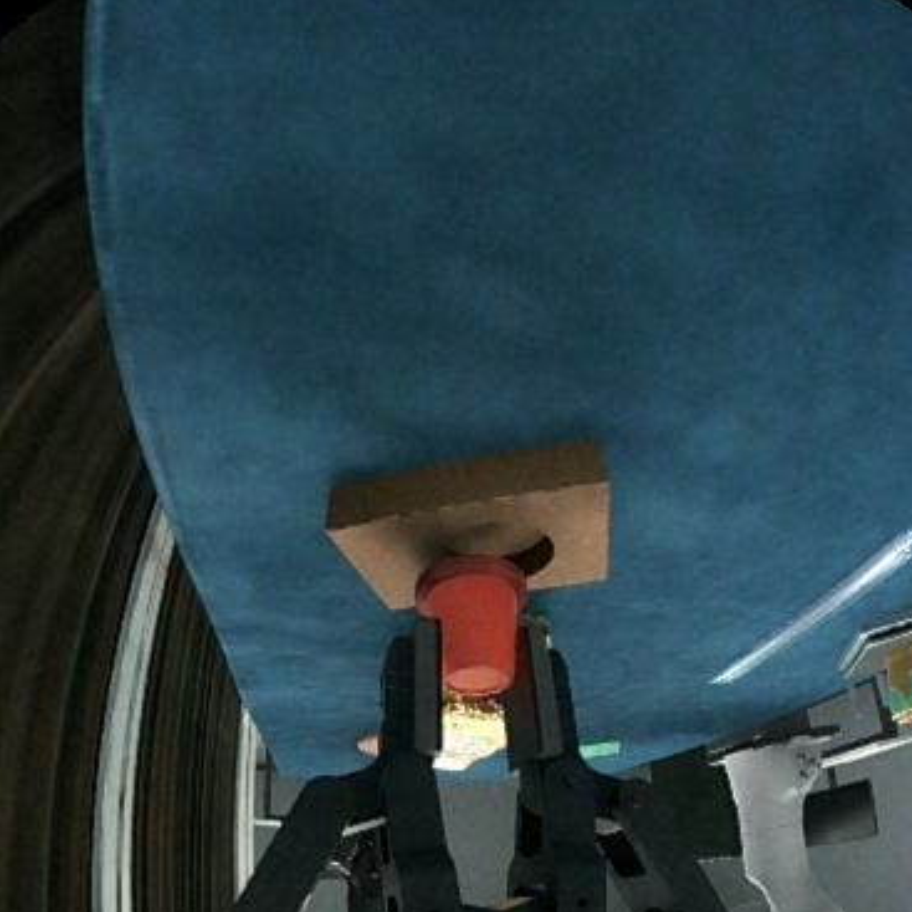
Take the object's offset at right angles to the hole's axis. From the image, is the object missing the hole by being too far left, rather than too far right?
Yes
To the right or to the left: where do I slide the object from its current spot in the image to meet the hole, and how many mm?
To the right, 8 mm
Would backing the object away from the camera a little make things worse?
Yes
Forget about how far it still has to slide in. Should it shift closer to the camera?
Yes
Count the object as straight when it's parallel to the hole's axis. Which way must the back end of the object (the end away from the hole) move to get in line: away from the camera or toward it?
Away from the camera
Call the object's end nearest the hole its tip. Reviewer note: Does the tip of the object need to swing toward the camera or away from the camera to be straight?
The tip needs to swing 6.0° toward the camera.
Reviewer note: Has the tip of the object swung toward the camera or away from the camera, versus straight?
The tip has swung 6.0° away from the camera.
